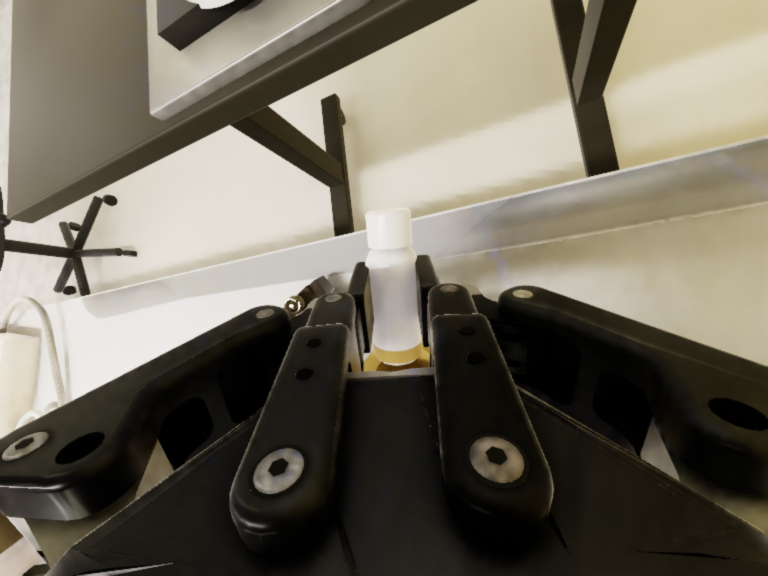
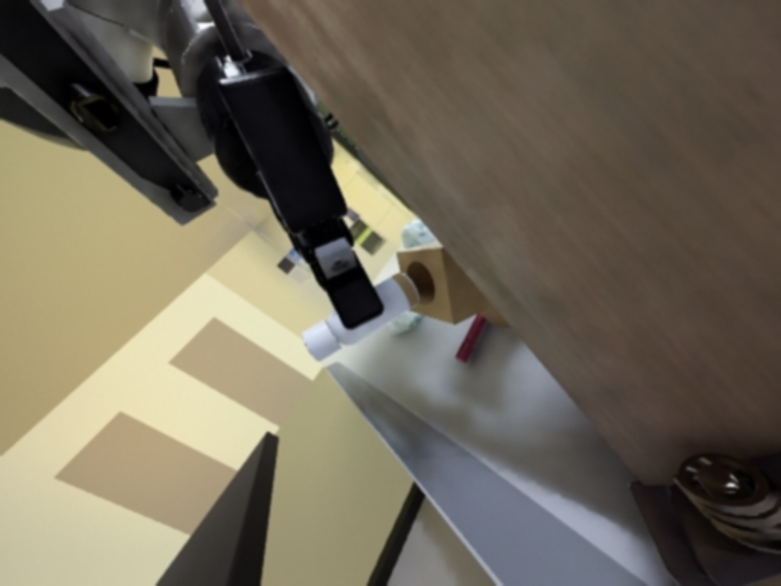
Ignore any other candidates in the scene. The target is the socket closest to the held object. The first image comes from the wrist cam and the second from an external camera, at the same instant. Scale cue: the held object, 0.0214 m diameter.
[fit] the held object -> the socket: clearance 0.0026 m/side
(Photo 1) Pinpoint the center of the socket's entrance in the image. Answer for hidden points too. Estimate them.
x=403, y=366

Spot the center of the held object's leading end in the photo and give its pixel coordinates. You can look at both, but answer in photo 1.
x=398, y=354

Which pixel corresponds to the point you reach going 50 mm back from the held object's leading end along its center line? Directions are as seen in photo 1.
x=390, y=243

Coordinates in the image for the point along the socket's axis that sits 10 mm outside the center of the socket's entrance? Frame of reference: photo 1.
x=395, y=349

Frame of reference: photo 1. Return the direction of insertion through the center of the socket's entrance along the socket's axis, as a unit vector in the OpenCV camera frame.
[0.34, 0.85, 0.40]

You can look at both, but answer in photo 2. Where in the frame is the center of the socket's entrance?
x=419, y=283

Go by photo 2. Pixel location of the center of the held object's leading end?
x=409, y=287

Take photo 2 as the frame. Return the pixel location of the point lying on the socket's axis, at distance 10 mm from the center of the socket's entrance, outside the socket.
x=405, y=288

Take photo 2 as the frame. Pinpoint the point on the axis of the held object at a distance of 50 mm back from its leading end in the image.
x=332, y=334

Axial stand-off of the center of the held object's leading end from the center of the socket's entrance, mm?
7.0 mm

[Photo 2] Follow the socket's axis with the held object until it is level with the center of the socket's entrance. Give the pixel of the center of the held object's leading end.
x=419, y=283

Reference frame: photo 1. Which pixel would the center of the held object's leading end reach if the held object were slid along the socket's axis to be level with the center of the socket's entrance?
x=403, y=366

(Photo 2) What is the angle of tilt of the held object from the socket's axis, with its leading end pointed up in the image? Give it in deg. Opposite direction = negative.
11.2

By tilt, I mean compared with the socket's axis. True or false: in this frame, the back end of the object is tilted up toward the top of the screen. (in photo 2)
False

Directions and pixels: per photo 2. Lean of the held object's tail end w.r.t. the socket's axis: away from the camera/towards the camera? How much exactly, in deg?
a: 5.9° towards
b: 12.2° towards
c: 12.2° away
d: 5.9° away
c

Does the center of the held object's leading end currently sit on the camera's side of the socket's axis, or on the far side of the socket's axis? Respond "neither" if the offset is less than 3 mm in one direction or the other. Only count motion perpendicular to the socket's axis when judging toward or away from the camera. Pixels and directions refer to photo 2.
neither
